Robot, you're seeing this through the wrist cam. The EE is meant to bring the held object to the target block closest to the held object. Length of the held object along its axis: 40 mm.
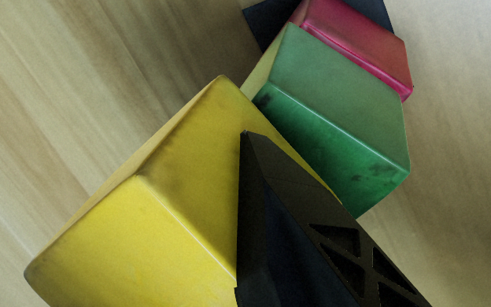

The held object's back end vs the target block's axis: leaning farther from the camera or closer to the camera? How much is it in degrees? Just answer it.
Closer, 5°

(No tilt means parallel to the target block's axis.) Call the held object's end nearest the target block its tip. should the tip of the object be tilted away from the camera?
no

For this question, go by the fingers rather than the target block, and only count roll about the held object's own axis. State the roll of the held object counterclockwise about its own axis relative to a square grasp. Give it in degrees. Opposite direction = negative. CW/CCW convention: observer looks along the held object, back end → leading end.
-2

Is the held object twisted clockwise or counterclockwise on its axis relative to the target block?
Clockwise

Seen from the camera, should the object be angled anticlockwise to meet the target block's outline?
Yes

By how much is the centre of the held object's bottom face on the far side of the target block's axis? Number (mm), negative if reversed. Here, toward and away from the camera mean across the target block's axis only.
-2

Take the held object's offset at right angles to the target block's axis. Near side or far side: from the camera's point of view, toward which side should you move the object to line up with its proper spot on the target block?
Far side

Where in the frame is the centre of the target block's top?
[290, 180]

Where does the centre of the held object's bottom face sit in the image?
[226, 180]

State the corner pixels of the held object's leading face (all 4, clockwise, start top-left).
[123, 160], [223, 69], [348, 204], [228, 268]

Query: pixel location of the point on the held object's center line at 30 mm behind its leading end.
[175, 273]

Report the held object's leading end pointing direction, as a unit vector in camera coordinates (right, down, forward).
[0.35, -0.42, 0.84]

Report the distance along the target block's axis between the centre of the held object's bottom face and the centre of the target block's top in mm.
10 mm

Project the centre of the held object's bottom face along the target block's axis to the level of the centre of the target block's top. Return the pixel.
[236, 155]
